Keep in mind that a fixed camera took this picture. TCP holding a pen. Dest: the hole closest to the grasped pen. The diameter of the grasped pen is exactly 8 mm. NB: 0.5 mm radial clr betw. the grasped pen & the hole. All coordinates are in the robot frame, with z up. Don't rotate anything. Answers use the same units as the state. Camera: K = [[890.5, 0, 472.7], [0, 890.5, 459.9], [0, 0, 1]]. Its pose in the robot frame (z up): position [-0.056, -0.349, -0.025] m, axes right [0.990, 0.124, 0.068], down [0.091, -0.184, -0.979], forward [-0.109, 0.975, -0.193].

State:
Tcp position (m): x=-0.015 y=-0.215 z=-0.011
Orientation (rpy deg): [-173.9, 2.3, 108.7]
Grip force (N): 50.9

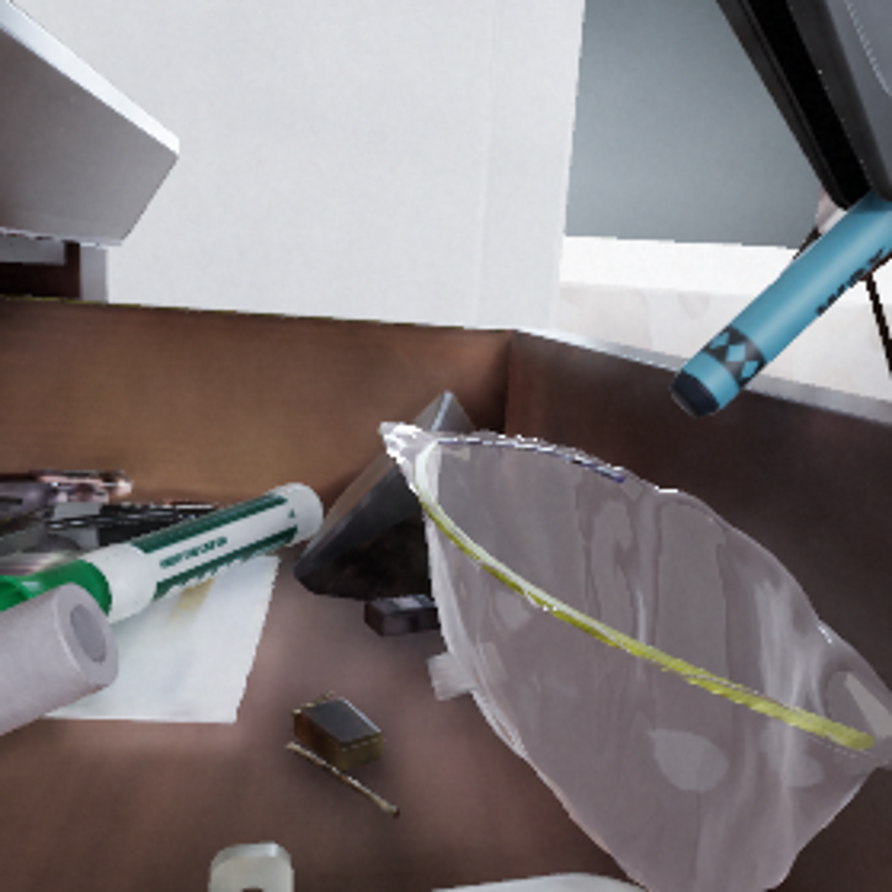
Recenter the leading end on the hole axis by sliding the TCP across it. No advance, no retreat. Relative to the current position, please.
x=-0.003 y=0.008 z=0.002
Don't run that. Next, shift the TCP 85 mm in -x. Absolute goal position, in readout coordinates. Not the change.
x=-0.100 y=-0.215 z=-0.011
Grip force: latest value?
50.9 N
